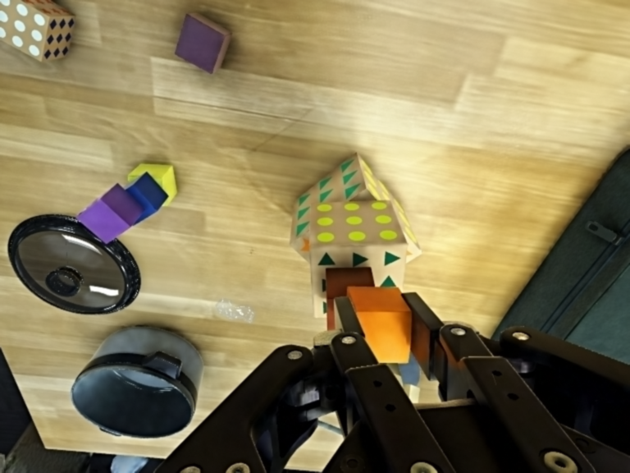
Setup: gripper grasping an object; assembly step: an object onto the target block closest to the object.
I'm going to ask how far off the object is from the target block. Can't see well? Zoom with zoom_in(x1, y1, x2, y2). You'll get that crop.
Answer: zoom_in(300, 260, 450, 410)
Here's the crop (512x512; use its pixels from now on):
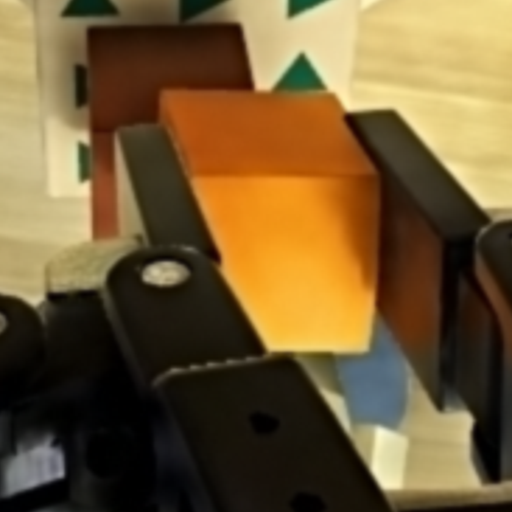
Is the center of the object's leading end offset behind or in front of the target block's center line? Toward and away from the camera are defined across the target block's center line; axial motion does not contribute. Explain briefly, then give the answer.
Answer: Leading end at (240, 170), target block at (175, 190)
Gap along the axis ≈ 4.9 mm
Pushed straight on, it lands at (236, 146)
Its miss has a component of 35.4 px toward the viewer
Scale that way ≈ 4.88 px/mm
Offset = 35.4 / 4.88 = 7.3 mm
So: In front
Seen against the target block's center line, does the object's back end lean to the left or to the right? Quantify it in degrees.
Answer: 6° right
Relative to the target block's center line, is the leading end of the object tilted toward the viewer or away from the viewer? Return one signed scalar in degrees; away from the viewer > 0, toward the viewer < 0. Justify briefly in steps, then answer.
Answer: If it were straight, the object would be seen about 45° from end-on
It's seen about 30° from end-on
Its back end leans 45 - 30 = 15° toward the viewer, so its leading end points away from the viewer
So: 15
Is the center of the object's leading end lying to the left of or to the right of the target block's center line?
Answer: Right
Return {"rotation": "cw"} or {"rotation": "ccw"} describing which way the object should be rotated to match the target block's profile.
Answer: {"rotation": "ccw"}
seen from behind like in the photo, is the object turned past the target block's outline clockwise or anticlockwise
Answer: clockwise
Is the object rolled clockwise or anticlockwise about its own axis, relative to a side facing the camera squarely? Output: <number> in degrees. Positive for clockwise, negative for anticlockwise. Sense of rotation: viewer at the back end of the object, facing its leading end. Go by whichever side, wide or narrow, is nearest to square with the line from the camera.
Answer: 26
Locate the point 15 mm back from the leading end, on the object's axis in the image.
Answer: (263, 223)
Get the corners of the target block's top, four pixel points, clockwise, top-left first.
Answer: (89, 130), (265, 126), (255, 245), (91, 249)
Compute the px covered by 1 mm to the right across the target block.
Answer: 6.6
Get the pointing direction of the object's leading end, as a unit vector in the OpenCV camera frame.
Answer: [-0.06, -0.28, 0.96]
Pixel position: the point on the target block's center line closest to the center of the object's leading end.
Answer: (178, 214)
